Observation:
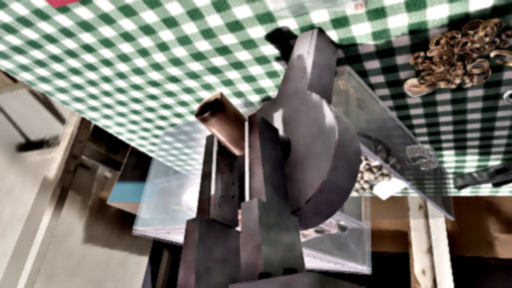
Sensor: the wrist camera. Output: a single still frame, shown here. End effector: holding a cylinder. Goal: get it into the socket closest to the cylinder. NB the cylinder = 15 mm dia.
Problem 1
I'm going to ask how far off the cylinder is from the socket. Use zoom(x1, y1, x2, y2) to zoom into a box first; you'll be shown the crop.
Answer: zoom(190, 60, 330, 200)
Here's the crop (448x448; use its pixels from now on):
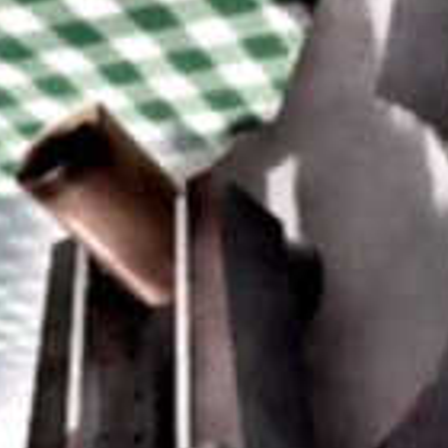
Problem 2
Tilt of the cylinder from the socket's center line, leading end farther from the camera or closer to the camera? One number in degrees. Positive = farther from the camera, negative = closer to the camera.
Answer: -7
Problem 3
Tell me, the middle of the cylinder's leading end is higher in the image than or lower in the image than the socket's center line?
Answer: lower
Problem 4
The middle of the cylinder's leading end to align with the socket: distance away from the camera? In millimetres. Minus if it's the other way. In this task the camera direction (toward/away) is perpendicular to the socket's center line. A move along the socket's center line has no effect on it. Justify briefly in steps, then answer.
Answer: Leading end at (181, 266), socket at (273, 293)
Gap along the axis ≈ 12.0 mm
Pushed straight in, it lands at (238, 297)
Its miss has a component of 28.5 px farther from the camera
Scale that way ≈ 4.63 px/mm
Offset = 28.5 / 4.63 = 6.2 mm
Answer: -6.2
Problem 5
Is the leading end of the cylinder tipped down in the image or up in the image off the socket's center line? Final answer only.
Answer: down
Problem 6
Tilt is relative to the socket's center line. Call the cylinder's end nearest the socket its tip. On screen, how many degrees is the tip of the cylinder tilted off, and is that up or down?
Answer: 14°, down
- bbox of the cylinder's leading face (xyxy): [139, 224, 224, 309]
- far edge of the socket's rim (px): (236, 273)
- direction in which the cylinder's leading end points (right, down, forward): [0.60, 0.62, 0.51]
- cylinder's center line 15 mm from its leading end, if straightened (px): (101, 222)
